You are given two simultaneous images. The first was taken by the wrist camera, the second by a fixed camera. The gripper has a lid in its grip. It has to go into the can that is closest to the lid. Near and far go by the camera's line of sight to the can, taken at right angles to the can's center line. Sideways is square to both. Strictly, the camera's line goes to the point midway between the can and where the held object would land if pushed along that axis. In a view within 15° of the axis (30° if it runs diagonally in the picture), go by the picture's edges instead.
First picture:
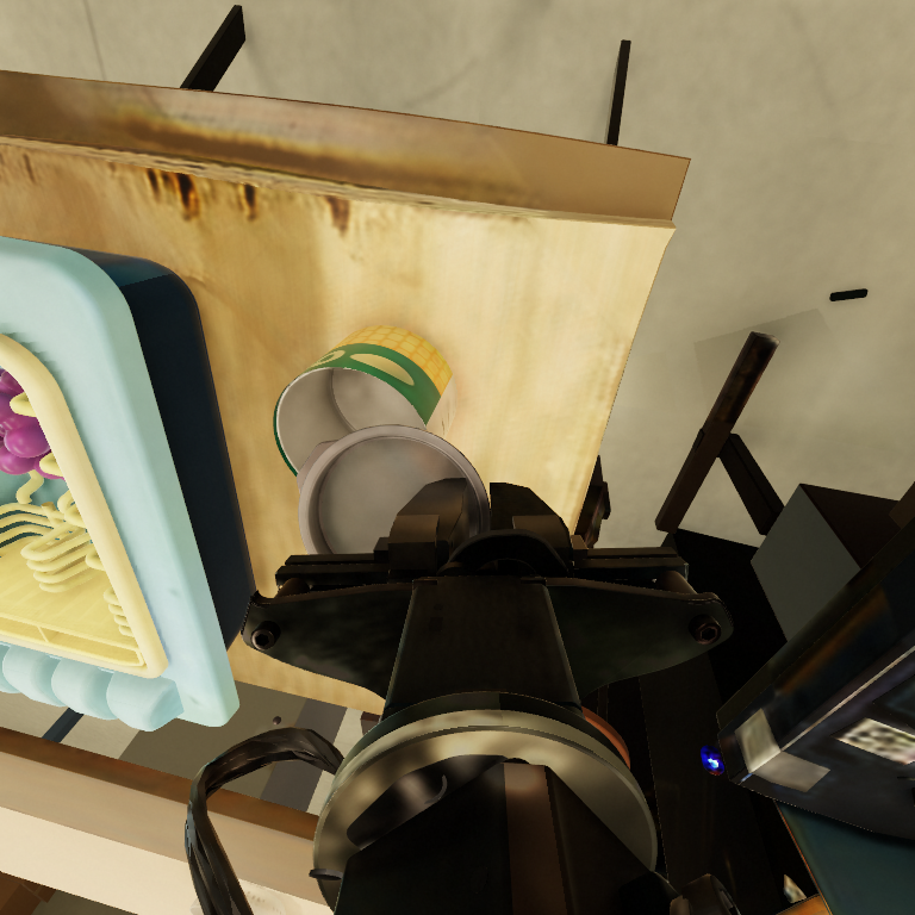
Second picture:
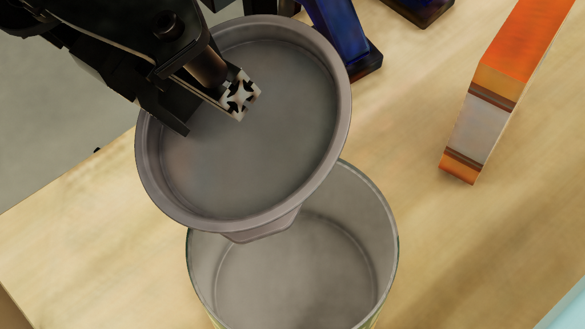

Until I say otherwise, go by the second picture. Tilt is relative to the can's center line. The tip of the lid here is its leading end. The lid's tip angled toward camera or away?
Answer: away
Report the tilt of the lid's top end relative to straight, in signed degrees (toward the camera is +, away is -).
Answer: +6°
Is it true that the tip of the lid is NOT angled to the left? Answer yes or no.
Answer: yes
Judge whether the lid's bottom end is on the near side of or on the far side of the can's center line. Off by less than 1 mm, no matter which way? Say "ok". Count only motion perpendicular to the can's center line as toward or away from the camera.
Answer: far side
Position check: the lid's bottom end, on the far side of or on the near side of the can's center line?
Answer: far side
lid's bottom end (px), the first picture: (398, 512)
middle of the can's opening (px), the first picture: (353, 443)
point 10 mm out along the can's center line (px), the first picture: (343, 457)
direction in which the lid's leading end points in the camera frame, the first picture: [0.04, -0.25, 0.97]
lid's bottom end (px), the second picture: (248, 129)
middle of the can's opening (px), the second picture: (292, 242)
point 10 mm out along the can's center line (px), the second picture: (291, 230)
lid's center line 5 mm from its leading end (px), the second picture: (241, 122)
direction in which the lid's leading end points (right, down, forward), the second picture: [0.33, 0.33, 0.89]
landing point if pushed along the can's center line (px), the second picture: (255, 171)
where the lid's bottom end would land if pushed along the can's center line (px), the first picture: (418, 471)
